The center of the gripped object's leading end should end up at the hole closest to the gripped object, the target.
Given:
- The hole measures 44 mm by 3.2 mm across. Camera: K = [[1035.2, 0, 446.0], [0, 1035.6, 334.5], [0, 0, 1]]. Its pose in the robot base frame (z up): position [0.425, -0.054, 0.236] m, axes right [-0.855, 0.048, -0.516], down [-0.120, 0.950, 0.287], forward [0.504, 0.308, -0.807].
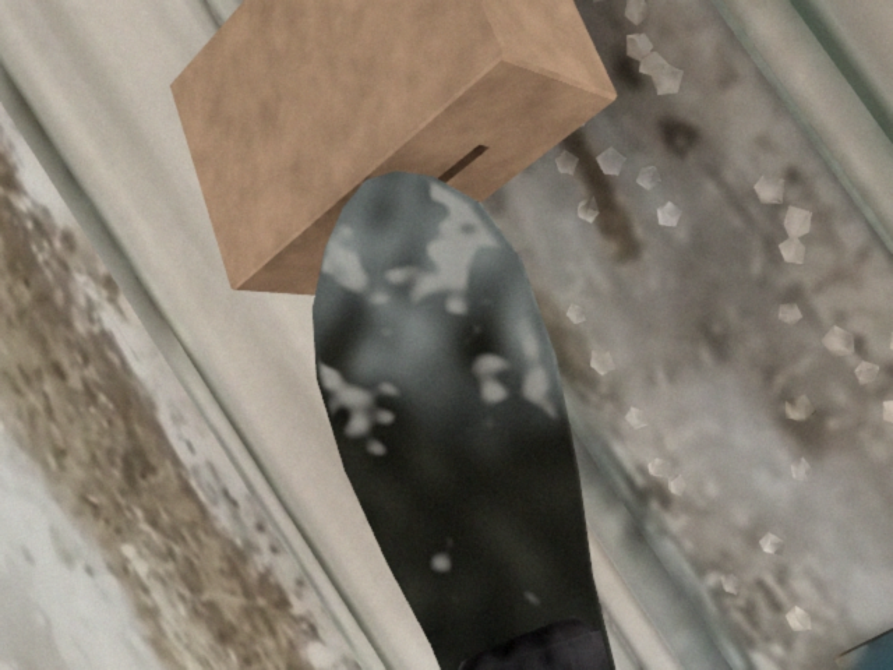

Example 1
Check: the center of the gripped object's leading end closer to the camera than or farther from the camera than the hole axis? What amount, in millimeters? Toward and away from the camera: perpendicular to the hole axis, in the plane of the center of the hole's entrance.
23 mm closer

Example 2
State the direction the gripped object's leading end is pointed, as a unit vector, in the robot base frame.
[0.55, -0.72, -0.42]

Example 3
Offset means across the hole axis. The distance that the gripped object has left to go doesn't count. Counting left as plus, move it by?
-5 mm

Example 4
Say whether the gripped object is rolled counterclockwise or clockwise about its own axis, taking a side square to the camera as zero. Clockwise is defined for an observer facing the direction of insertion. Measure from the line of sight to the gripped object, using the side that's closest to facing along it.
counterclockwise

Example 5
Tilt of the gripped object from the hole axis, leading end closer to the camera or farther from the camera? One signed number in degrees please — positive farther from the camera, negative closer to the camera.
5

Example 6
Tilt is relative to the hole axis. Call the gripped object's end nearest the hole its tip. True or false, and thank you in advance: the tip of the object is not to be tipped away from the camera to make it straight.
True

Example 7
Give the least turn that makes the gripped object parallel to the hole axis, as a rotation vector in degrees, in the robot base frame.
[-5, -2, -2]

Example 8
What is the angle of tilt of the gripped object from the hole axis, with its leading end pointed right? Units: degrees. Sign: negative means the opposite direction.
2

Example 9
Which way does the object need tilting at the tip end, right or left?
Left

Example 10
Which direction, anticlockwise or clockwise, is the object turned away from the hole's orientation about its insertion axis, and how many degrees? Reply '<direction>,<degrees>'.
clockwise,11

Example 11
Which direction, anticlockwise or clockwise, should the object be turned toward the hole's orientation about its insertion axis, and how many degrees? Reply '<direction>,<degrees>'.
anticlockwise,11

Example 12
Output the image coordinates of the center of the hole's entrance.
[405, 209]

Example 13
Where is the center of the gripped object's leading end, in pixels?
[368, 180]

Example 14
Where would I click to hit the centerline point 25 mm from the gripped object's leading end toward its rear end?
[408, 305]

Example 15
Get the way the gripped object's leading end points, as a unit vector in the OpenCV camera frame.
[-0.29, -0.87, 0.40]

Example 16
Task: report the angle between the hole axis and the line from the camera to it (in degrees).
64

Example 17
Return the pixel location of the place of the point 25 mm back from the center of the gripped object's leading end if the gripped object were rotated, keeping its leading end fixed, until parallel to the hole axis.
[414, 308]

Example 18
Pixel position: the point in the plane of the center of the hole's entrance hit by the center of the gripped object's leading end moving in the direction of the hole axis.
[362, 164]

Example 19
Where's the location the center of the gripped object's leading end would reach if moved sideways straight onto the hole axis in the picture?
[410, 223]
